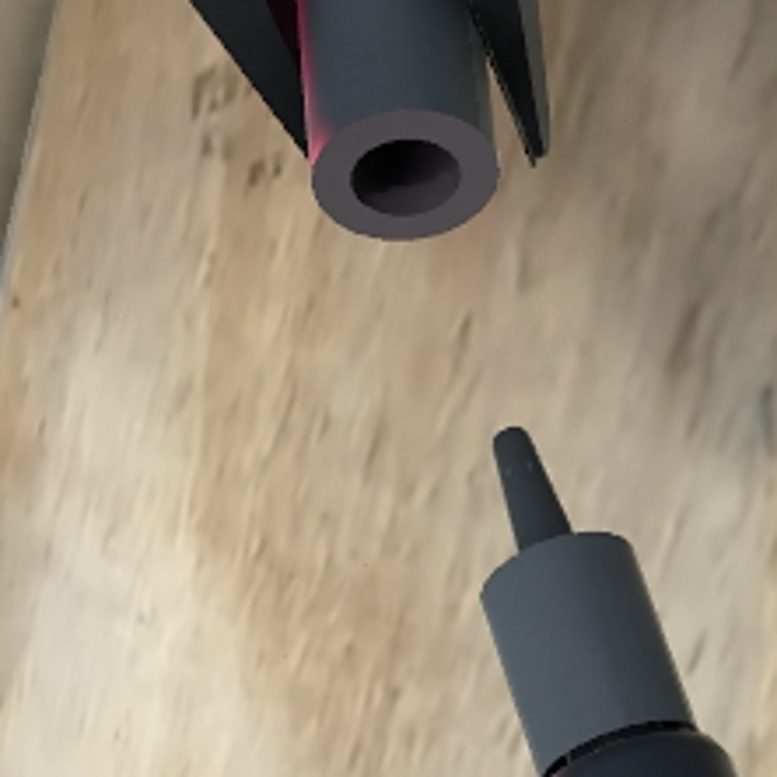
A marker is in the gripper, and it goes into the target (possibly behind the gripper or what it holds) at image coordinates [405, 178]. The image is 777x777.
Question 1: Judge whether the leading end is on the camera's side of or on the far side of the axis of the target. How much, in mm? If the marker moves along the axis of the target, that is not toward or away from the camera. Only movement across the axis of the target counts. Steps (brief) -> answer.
Leading end at (508, 435), target at (405, 178)
Gap along the axis ≈ 26.8 mm
Pushed straight in, it lands at (475, 139)
Its miss has a component of 31.4 px towards the camera
Scale that way ≈ 8.73 px/mm
Offset = 31.4 / 8.73 = 3.6 mm
So: 3.6 mm to the camera's side
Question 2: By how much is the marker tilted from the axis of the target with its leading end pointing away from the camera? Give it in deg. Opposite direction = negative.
1
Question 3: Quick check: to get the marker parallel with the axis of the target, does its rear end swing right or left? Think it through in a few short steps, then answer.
Leading end at (508, 435)
20 mm back along its center line: (588, 668)
If it were straight, that would be at (535, 681)
The difference has a component of 53.5 px right
At about 14.07 px/mm, that's 53.5 / 14.07 = 3.8 mm
Its rear end leans asin(3.8 / 20) = 11° that way, so its leading end points left
So: Left
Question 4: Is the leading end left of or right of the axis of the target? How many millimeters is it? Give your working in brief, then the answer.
Leading end at (508, 435), target at (405, 178)
Gap along the axis ≈ 26.8 mm
Pushed straight in, it lands at (475, 139)
Its miss has a component of 73.5 px right
Scale that way ≈ 12.48 px/mm
Offset = 73.5 / 12.48 = 5.9 mm
So: 5.9 mm right
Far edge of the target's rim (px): (410, 215)
